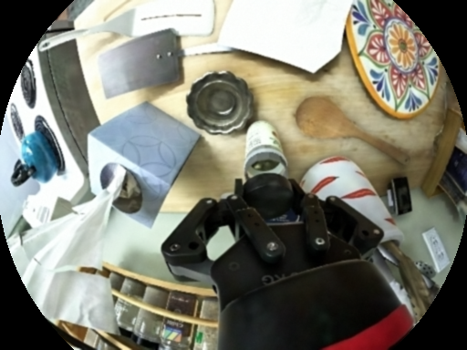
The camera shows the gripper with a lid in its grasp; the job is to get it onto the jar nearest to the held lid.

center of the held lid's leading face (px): (266, 192)
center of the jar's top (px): (266, 176)
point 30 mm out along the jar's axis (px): (268, 197)
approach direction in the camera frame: [0.09, -0.61, 0.79]
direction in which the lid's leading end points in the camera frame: [0.01, -0.64, 0.77]
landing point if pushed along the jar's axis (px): (265, 183)
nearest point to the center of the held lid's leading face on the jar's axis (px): (267, 186)

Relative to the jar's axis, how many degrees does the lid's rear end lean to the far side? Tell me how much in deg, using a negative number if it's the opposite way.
2

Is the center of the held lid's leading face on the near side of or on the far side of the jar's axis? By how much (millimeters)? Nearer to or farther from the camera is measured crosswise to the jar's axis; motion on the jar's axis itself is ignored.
far side, 8.9 mm

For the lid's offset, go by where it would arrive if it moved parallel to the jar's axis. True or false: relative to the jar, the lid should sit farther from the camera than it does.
False

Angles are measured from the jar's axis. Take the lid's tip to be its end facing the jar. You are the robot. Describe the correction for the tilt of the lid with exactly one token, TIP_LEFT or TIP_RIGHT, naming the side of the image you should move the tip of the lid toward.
TIP_RIGHT

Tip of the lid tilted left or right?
Left

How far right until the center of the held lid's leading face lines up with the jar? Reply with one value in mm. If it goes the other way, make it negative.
2.1

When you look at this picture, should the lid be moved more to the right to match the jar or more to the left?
right
